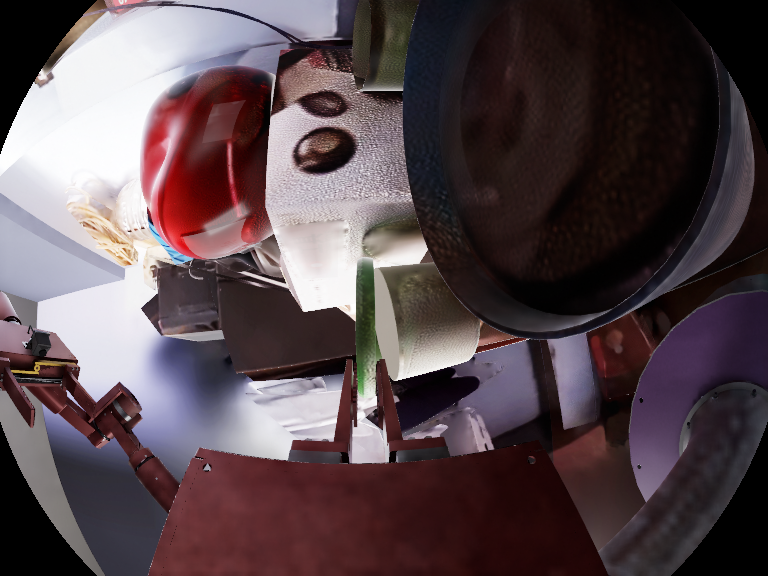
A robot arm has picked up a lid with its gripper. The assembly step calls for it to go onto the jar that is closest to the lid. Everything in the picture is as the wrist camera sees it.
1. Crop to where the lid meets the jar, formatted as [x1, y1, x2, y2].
[210, 150, 510, 450]
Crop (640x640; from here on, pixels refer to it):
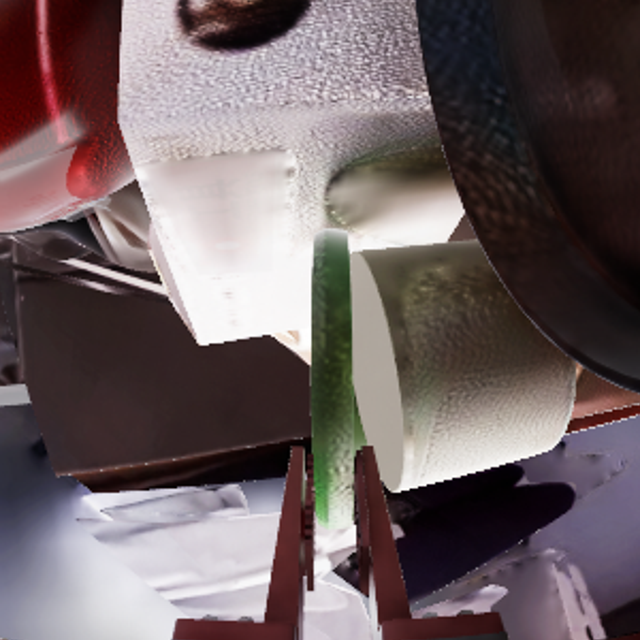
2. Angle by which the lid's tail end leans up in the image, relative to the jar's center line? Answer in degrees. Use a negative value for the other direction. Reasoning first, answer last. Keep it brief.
Leading end at (348, 379)
10 mm back along its center line: (323, 379)
If it were straight, that would be at (323, 382)
The difference has a component of 3.7 px up in the image
At about 2.48 px/mm, that's 3.7 / 2.48 = 1.5 mm
Its tail end leans asin(1.5 / 10) = 9° that way, so its leading end points down in the image
Answer: 9
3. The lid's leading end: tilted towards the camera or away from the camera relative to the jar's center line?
towards
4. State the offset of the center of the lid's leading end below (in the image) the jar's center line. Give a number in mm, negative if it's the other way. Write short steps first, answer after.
Leading end at (348, 379), jar at (369, 372)
Gap along the axis ≈ 14.4 mm
Pushed straight on, it lands at (382, 373)
Its miss has a component of 2.9 px down in the image
Scale that way ≈ 2.31 px/mm
Offset = 2.9 / 2.31 = 1.3 mm
Answer: 1.3
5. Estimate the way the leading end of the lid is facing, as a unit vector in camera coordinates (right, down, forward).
[1.00, -0.01, 0.07]
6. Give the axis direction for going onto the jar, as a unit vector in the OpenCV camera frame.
[0.97, -0.14, 0.20]
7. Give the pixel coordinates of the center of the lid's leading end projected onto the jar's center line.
(338, 377)
